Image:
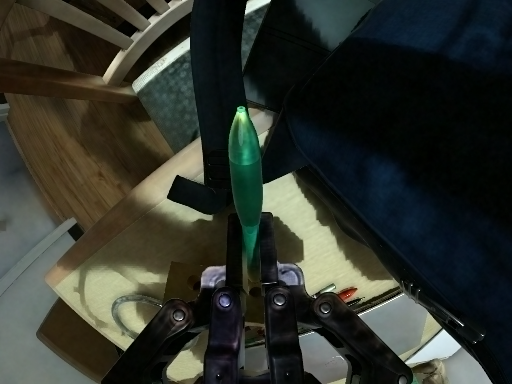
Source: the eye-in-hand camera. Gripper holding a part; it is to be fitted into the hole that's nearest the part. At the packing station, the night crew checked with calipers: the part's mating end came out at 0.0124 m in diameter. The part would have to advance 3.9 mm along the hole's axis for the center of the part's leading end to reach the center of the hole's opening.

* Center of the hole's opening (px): (256, 289)
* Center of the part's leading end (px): (255, 279)
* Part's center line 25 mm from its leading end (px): (254, 268)
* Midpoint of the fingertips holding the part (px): (250, 221)
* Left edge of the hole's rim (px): (247, 289)
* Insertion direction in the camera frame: [0.00, 0.59, 0.81]
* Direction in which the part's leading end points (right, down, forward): [0.03, 0.65, 0.76]
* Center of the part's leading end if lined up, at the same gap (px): (256, 288)
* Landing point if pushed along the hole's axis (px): (255, 280)
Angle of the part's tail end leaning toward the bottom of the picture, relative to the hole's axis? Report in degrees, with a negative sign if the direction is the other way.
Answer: -4
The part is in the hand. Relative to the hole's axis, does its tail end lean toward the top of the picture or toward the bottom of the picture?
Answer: Up
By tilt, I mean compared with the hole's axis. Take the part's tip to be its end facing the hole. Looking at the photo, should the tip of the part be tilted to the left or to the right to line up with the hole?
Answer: To the left.
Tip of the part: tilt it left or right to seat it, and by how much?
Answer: Left by 2°
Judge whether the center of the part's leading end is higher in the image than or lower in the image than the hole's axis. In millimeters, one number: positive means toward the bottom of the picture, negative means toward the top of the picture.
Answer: -6.9
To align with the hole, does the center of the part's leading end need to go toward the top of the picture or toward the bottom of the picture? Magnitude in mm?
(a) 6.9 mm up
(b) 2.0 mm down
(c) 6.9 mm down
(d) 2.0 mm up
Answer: c
